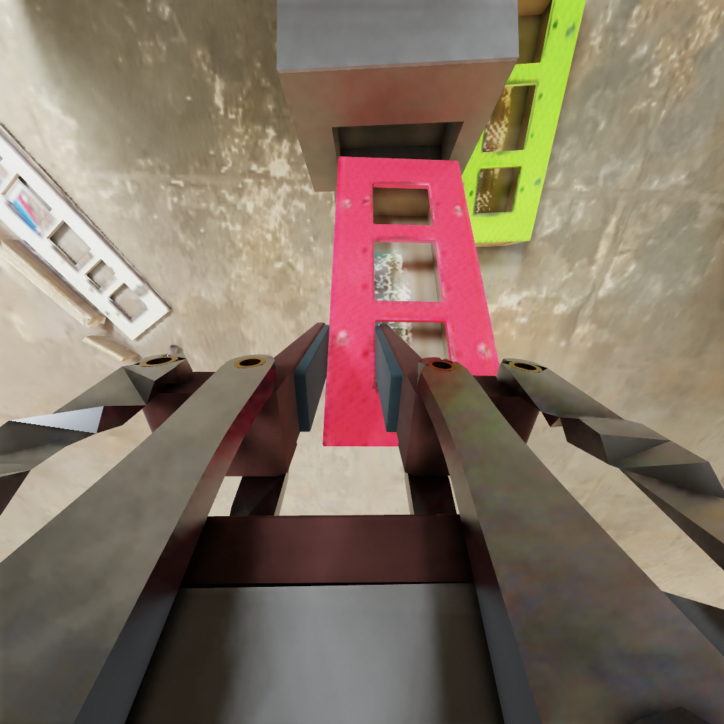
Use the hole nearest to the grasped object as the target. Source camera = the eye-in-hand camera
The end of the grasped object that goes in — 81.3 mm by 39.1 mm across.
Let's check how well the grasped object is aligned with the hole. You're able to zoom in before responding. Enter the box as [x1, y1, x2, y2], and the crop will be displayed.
[240, 130, 580, 470]
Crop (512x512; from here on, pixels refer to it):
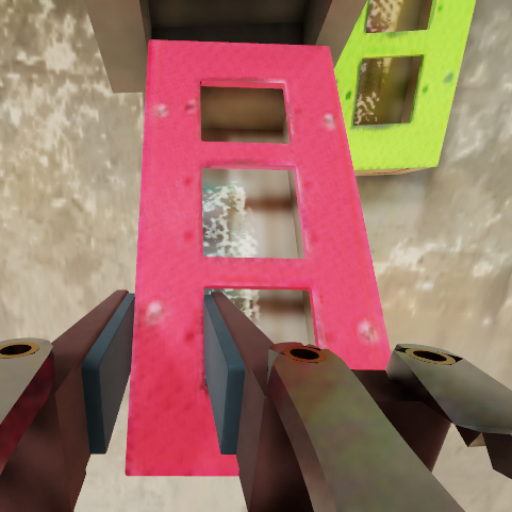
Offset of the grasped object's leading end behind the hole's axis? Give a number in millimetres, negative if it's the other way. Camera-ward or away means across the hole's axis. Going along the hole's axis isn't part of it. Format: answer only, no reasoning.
+8
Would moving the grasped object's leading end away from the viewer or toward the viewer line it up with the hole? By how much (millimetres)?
8 mm toward
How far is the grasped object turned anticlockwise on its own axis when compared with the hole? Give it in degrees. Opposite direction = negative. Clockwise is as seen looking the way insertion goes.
-3.5
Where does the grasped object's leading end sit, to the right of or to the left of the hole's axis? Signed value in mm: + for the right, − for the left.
0
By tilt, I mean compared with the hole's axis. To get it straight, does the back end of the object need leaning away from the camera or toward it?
Away from the camera
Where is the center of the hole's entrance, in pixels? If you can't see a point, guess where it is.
(231, 39)
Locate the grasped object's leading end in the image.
(232, 89)
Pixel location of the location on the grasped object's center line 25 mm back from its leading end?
(234, 126)
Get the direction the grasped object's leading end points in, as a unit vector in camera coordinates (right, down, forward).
[0.00, -0.95, 0.30]
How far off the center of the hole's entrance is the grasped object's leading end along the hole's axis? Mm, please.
18 mm
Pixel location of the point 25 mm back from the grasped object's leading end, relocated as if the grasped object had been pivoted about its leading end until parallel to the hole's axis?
(232, 137)
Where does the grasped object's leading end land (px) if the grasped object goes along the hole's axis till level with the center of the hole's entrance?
(231, 55)
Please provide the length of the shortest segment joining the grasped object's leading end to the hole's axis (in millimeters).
8
